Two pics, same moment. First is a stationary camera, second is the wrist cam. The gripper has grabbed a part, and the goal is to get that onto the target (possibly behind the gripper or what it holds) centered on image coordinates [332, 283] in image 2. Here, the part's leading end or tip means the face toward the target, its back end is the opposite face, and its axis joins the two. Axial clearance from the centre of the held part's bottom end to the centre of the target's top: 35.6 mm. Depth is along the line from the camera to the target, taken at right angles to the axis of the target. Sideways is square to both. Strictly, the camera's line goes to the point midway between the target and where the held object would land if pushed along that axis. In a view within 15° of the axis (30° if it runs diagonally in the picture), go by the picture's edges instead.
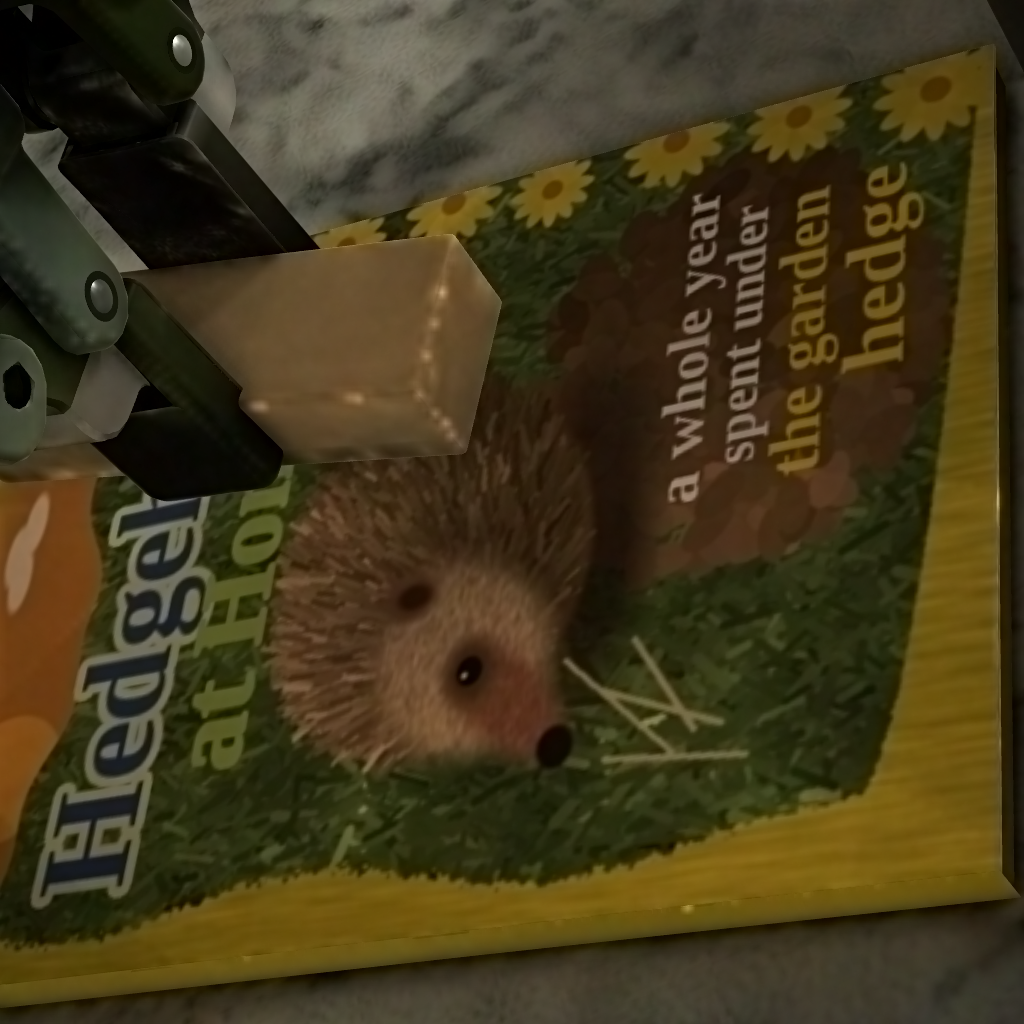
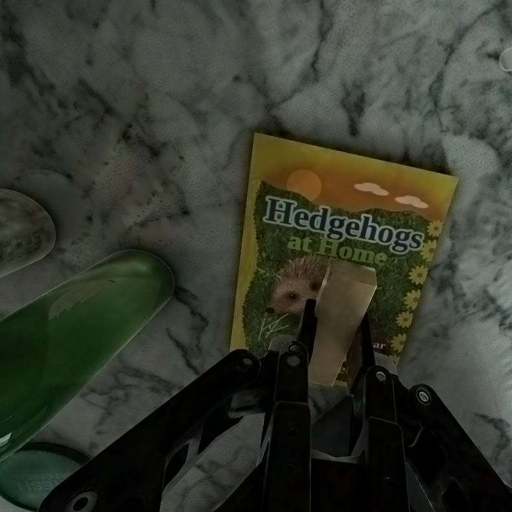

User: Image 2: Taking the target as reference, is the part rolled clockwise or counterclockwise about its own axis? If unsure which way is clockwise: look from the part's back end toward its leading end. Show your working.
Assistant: Across its leading end, its midline runs from [312, 309] to [353, 319]
Matched to the target, that would run from [311, 311] to [353, 317]
So it's rolled about 7° clockwise
So: Clockwise
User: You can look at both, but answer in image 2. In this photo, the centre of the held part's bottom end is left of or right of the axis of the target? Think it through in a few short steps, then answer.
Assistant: Leading end at [333, 314], target at [332, 283]
Gap along the axis ≈ 35.6 mm
Pushed straight on, it lands at [335, 280]
Its miss has a component of 2.8 px right
Scale that way ≈ 1.42 px/mm
Offset = 2.8 / 1.42 = 2.0 mm
So: Right
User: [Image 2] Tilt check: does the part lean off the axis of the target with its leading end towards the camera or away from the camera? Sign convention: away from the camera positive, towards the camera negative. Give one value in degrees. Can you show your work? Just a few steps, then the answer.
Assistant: If it were straight, the part would be seen about 39° from end-on
It's seen about 43° from end-on
Its back end leans 43 - 39 = 4° away from the camera, so its leading end points towards the camera
So: -4
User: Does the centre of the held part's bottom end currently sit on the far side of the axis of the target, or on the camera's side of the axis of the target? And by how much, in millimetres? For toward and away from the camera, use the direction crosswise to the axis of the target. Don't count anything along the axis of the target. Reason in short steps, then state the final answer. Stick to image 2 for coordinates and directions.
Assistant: Image 2: leading end at [333, 314], target at [332, 283]
Image 1: leading end at [246, 397], target at [394, 533]
Let g be the gap along the axis, d the offset away from image 2's camera, and s the offset to the right in image 2
s ≈ 2.0 mm
In image 2 it looks 17.3 mm out along the axis: 0.55 g + 0.84 d - 0.01 s = 17.3
In image 1 it looks 27.7 mm out along the axis: 0.71 g - 0.42 d + 0.56 s = 27.7
Solving: g = 35.8 mm, d = -2.8 mm
So: Camera's side, 2.8 mm
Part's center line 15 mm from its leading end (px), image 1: [190, 333]
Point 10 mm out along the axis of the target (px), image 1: [359, 499]
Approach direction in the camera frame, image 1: [0.47, 0.51, 0.72]
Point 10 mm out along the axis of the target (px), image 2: [331, 291]
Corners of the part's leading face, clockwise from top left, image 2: [331, 255], [375, 268], [334, 363], [295, 355]
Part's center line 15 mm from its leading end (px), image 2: [331, 335]
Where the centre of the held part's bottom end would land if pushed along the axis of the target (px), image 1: [379, 527]
